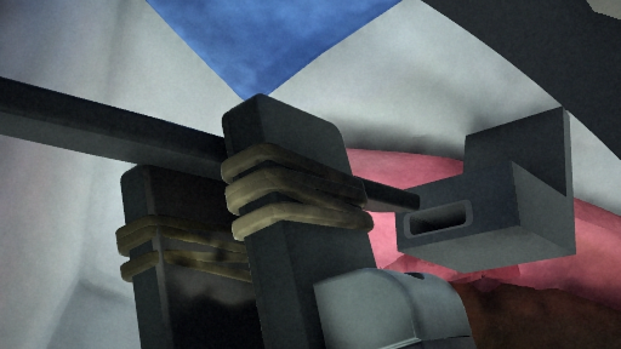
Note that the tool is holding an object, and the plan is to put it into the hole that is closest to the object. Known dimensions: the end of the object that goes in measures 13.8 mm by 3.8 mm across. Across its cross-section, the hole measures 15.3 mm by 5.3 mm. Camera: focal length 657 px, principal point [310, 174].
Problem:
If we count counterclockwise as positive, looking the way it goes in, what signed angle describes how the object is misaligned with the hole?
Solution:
-10°
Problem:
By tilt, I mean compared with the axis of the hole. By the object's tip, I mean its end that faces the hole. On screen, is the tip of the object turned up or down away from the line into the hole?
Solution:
up
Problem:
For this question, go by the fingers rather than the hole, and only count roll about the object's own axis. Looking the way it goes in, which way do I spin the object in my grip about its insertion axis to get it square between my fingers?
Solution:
Counterclockwise
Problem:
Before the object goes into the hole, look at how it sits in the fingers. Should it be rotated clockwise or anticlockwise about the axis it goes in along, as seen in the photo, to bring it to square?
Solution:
It should be rotated anticlockwise.
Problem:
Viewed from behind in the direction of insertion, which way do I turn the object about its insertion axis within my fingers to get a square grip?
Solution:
Anticlockwise
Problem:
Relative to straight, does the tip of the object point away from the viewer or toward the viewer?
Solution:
away
